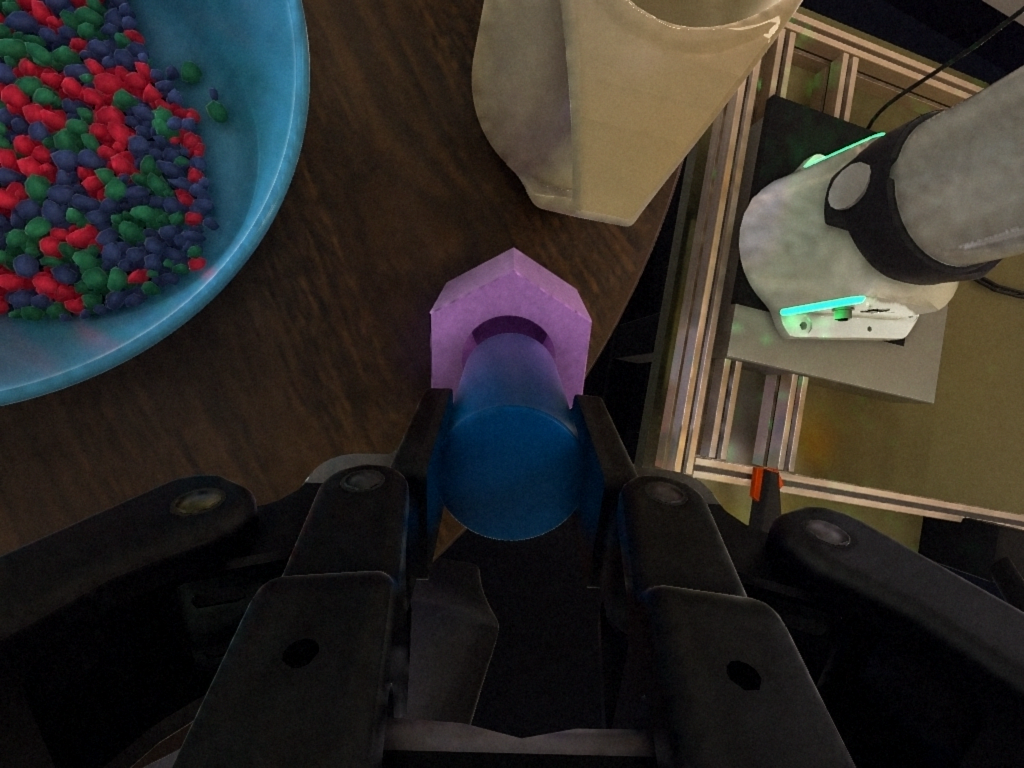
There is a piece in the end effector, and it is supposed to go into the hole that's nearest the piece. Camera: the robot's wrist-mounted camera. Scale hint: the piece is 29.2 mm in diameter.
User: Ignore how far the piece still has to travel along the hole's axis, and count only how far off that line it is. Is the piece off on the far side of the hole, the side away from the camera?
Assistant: Yes
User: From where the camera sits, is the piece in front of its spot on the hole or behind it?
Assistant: behind
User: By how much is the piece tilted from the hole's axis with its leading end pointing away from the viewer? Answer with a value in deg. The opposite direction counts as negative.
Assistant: 6
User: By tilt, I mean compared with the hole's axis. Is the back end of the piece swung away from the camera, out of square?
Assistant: No
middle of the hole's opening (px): x=508, y=360
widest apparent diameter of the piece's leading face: 94 px
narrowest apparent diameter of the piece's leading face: 89 px
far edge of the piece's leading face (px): x=509, y=421
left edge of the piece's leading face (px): x=463, y=377
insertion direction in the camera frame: [0.00, -0.43, 0.90]
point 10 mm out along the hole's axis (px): x=508, y=373
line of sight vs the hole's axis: 23°
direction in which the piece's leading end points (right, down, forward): [-0.01, -0.33, 0.94]
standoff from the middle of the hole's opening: 5 mm
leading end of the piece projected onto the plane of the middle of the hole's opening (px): x=510, y=372
